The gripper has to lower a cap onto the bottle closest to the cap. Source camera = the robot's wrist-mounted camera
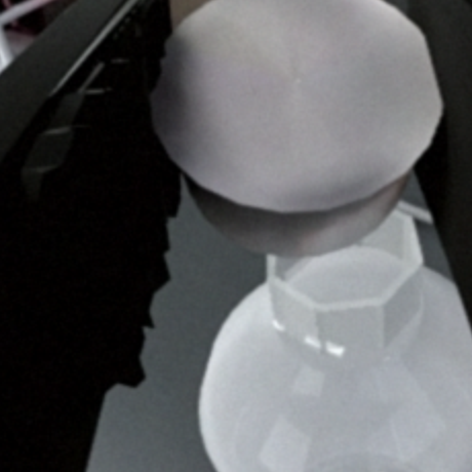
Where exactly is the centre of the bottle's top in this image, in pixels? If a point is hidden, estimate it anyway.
[342, 248]
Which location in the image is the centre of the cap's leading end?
[296, 152]
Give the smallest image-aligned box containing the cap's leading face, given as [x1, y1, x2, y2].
[183, 66, 409, 258]
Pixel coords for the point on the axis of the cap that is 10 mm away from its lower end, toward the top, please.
[296, 109]
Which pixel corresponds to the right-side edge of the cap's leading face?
[407, 142]
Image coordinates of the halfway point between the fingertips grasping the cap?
[292, 63]
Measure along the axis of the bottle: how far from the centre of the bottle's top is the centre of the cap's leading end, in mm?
21 mm
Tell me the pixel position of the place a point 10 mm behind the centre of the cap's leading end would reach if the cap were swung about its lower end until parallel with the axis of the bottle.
[287, 92]
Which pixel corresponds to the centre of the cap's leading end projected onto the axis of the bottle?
[333, 146]
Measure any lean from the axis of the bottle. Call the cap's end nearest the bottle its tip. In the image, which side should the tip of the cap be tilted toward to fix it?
Right
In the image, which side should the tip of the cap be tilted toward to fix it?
Right
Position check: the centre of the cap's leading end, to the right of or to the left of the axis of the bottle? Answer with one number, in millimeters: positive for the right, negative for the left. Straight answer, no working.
-5
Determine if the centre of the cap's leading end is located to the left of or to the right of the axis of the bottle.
Left
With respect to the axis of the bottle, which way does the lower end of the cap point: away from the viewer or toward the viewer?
Away
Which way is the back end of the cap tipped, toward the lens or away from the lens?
Toward the lens
